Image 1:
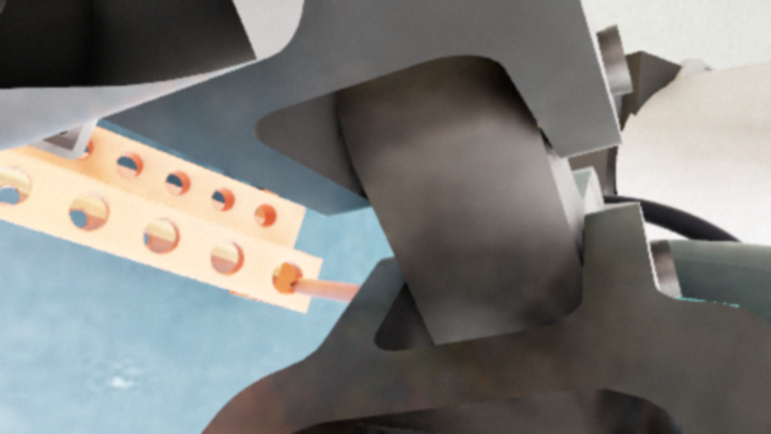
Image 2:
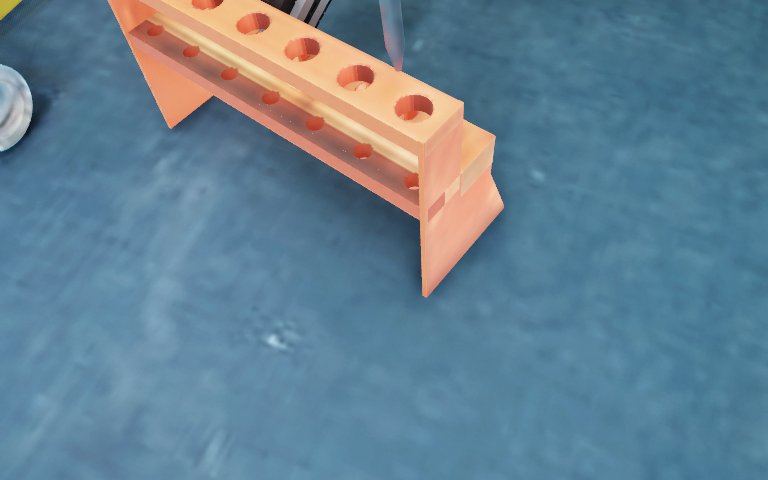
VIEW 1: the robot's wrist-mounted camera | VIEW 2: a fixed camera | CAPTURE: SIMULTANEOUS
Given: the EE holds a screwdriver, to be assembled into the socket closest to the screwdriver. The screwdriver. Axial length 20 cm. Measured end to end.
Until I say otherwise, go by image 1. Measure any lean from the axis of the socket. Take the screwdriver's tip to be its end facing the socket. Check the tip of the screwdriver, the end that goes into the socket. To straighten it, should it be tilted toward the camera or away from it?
Toward the camera
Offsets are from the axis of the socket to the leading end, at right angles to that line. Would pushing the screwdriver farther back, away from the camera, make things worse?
No
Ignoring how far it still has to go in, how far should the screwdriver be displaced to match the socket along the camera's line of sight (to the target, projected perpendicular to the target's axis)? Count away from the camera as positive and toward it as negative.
+3.8 mm
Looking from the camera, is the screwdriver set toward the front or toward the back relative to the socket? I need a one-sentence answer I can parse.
It is set toward the front.
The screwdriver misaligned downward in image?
Yes
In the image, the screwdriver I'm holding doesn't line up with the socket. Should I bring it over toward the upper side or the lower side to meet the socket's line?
upper
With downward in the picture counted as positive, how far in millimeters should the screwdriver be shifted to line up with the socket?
-2.2 mm
